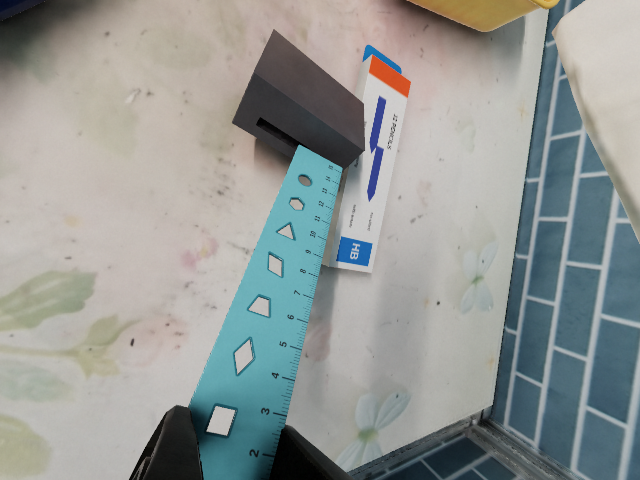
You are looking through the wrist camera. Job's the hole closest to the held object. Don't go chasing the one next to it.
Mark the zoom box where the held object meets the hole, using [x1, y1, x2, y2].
[170, 70, 450, 350]
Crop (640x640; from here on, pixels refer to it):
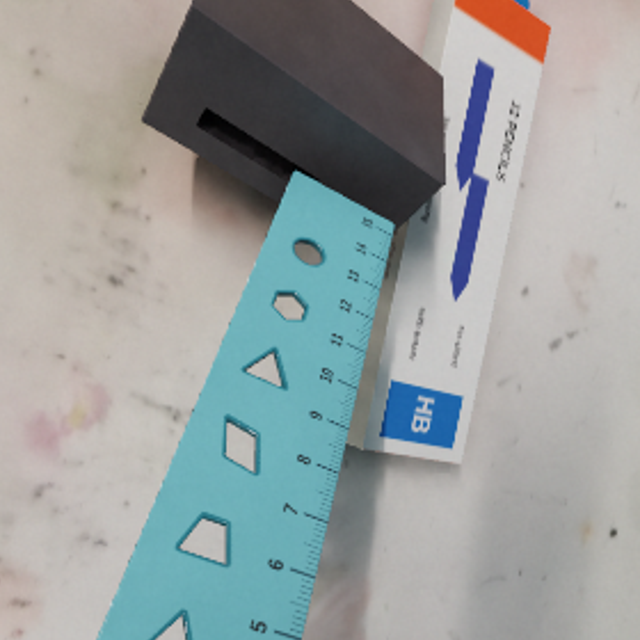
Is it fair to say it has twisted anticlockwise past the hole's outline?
Yes
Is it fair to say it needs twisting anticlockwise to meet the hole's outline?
No
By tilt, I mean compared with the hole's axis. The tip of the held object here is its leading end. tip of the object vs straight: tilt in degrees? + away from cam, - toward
+1.6°
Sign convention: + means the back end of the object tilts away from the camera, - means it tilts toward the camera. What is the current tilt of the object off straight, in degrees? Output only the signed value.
-1.6
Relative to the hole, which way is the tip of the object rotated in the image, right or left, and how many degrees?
Right, 7.1 degrees
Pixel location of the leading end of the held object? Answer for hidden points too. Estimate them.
(345, 199)
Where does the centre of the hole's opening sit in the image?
(260, 153)
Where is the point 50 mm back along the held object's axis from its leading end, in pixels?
(299, 344)
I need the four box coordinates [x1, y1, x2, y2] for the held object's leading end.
[292, 169, 395, 228]
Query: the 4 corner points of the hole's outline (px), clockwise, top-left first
(205, 107), (320, 179), (308, 194), (195, 125)
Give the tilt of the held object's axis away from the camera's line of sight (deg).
37.2°
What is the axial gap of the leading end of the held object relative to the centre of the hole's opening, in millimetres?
11.0 mm
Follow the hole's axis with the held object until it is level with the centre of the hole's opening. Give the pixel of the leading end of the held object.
(348, 172)
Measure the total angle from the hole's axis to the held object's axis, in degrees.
7.3°
